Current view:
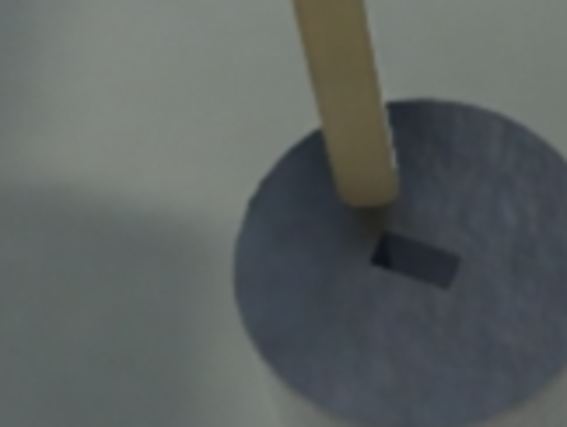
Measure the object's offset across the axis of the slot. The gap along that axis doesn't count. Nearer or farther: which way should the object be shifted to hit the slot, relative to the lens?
Nearer

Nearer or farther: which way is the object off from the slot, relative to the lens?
Farther

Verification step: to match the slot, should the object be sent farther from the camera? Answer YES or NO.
NO

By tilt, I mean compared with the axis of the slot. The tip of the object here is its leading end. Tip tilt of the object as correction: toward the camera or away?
As correction, the tip should be tilted 2.1° away from the camera.

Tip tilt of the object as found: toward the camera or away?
As found, the tip is tilted 2.1° toward the camera.

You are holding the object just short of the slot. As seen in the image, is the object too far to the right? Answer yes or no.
No

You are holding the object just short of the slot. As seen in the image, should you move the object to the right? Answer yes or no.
Yes

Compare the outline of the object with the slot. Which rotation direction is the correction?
Clockwise

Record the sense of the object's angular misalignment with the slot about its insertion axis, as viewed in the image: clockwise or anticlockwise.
anticlockwise

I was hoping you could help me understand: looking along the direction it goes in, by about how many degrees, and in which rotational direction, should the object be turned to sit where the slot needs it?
25.4° clockwise
